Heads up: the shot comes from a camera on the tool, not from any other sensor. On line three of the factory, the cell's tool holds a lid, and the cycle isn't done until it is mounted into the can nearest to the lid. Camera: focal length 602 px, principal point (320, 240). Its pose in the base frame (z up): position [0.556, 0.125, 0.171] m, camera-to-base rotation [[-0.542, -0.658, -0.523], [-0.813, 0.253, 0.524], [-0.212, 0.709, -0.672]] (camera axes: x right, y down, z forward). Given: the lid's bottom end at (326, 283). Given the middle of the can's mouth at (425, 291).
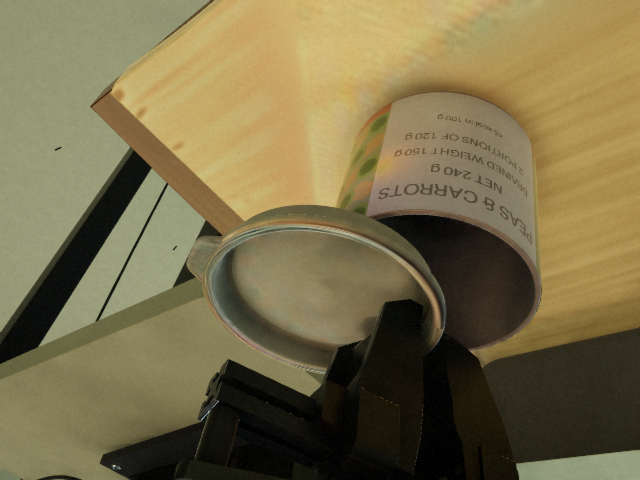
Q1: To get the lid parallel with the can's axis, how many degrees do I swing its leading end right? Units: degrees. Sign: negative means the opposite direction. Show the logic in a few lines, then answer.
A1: Leading end at (326, 283)
10 mm back along its center line: (319, 312)
If it were straight, that would be at (318, 311)
The difference has a component of 0.8 px right
At about 3.8 px/mm, that's 0.8 / 3.8 = 0.2 mm
Its back end leans asin(0.2 / 10) = 1° that way, so its leading end points left
=> 1

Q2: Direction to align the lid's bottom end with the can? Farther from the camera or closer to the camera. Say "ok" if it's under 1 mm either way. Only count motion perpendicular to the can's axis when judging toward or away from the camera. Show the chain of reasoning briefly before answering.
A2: Leading end at (326, 283), can at (425, 291)
Gap along the axis ≈ 9.4 mm
Pushed straight in, it lands at (333, 257)
Its miss has a component of 14.8 px closer to the camera
Scale that way ≈ 2.27 px/mm
Offset = 14.8 / 2.27 = 6.5 mm
=> Farther

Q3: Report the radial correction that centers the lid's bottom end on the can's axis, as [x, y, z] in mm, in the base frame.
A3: [-21.6, -18.1, 0.0]

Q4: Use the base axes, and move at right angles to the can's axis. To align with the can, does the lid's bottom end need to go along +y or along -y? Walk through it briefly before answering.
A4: Move right ≈ 27.4 mm, along [-0.60, -0.80, 0.00]
Move farther from the camera ≈ 6.5 mm, along [-0.80, 0.60, 0.00]
y: 27.4 × -0.8 + 6.5 × 0.6 = -18.0 mm
=> -y

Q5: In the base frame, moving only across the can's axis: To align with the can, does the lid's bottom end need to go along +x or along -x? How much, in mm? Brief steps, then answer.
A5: Move right ≈ 27.4 mm, along [-0.60, -0.80, 0.00]
Move farther from the camera ≈ 6.5 mm, along [-0.80, 0.60, 0.00]
x: 27.4 × -0.6 + 6.5 × -0.8 = -21.6 mm
=> 21.6 mm -x
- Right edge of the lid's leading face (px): (433, 302)
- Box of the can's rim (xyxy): [323, 215, 534, 351]
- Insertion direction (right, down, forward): [0.21, -0.71, 0.67]
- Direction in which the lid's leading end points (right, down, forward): [0.19, -0.71, 0.67]
